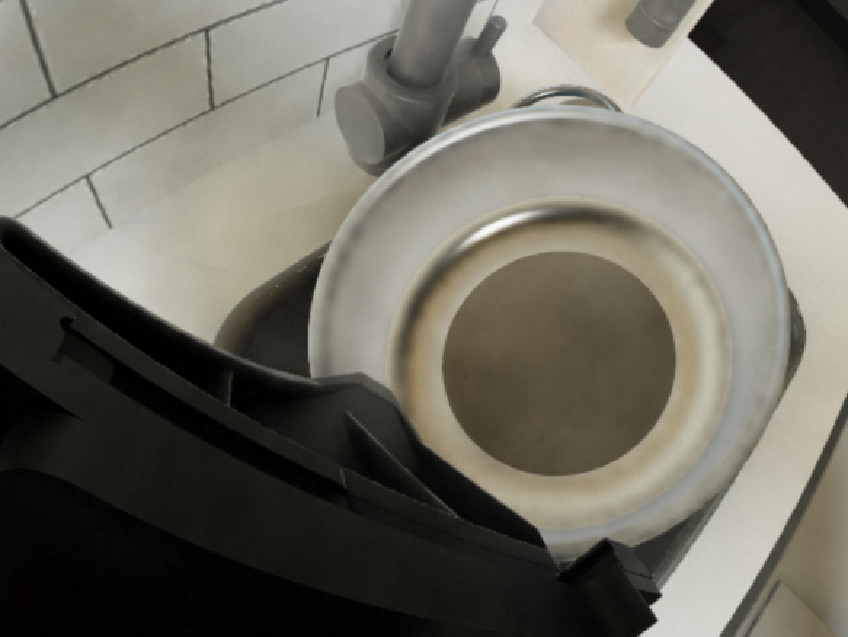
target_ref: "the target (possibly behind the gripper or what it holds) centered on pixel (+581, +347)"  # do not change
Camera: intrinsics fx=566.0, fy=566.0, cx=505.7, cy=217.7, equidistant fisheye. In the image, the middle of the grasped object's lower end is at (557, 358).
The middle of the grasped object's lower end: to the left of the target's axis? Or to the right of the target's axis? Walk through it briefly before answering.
Leading end at (557, 358), target at (581, 347)
Gap along the axis ≈ 23.5 mm
Pushed straight in, it lands at (530, 376)
Its miss has a component of 52.8 px left
Scale that way ≈ 2.46 px/mm
Offset = 52.8 / 2.46 = 21.5 mm
Answer: left
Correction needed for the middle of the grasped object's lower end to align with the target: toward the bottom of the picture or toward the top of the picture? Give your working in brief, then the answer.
Leading end at (557, 358), target at (581, 347)
Gap along the axis ≈ 23.5 mm
Pushed straight in, it lands at (530, 376)
Its miss has a component of 33.5 px toward the bottom of the picture
Scale that way ≈ 2.56 px/mm
Offset = 33.5 / 2.56 = 13.1 mm
Answer: up
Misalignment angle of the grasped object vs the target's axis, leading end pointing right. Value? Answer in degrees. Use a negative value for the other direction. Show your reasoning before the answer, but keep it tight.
Leading end at (557, 358)
50 mm back along its center line: (541, 305)
If it were straight, that would be at (639, 300)
The difference has a component of 87.9 px left
At about 3.6 px/mm, that's 87.9 / 3.6 = 24.4 mm
Its back end leans asin(24.4 / 50) = 29° that way, so its leading end points right
Answer: 29
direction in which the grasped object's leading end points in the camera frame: [0.16, 0.48, 0.86]
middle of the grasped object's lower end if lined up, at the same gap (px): (612, 327)
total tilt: 29°
